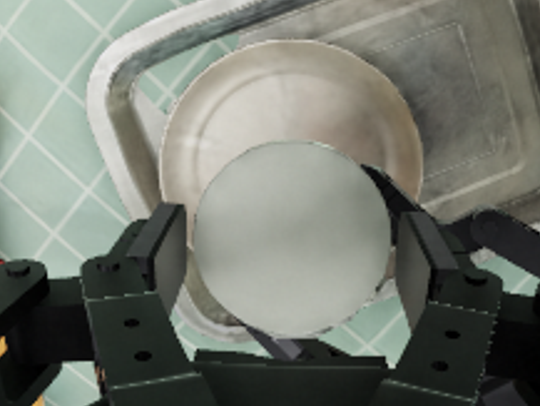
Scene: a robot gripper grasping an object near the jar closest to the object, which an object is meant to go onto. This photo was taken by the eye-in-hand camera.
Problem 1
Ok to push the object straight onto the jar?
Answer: No. Tilt the object's tail end 11° farther from the camera, pivoting on its leading end. Shift the object 1.3 mm left and 15.4 mm farther from the camera. Then guide it straight on.

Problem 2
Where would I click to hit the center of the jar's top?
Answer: (295, 273)

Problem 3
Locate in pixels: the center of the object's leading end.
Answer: (298, 236)

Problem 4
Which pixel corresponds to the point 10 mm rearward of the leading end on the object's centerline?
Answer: (298, 244)

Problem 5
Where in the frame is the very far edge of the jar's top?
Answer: (298, 335)

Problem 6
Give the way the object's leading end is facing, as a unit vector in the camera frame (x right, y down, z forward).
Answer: [0.01, -0.05, 1.00]

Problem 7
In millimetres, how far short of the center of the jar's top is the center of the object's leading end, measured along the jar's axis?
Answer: 7.4 mm

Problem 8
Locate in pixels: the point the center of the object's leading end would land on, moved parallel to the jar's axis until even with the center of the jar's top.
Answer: (297, 226)
